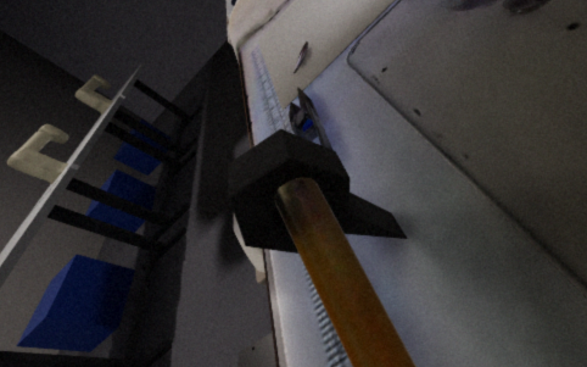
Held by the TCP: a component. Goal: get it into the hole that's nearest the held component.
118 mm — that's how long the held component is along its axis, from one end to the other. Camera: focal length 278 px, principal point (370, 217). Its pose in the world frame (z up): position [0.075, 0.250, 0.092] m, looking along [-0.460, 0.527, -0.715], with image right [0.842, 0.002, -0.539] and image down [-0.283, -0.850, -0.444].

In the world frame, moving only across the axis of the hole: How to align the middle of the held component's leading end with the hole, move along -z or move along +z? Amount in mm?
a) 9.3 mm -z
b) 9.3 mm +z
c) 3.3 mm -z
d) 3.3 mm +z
a
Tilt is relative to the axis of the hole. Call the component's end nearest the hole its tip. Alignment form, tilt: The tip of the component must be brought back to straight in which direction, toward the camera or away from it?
The tip must be brought back 17° away from the camera.
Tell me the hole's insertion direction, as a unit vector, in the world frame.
[-0.42, 0.91, 0.00]
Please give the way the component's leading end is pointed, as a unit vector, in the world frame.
[-0.37, 0.87, 0.33]
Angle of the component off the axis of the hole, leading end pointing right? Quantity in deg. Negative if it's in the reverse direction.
-9
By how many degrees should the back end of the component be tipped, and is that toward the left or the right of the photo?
9°, toward the left.
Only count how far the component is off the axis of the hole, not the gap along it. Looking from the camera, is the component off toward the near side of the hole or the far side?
Near side
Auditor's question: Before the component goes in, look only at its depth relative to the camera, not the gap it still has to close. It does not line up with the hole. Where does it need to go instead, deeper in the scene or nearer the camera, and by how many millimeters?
Deeper in the scene, 11.9 mm
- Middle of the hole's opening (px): (297, 213)
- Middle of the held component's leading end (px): (294, 189)
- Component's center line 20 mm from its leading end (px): (327, 254)
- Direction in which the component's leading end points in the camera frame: [-0.49, -0.78, 0.39]
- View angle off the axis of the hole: 42°
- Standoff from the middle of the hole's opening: 4.1 mm
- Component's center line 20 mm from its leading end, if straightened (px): (310, 245)
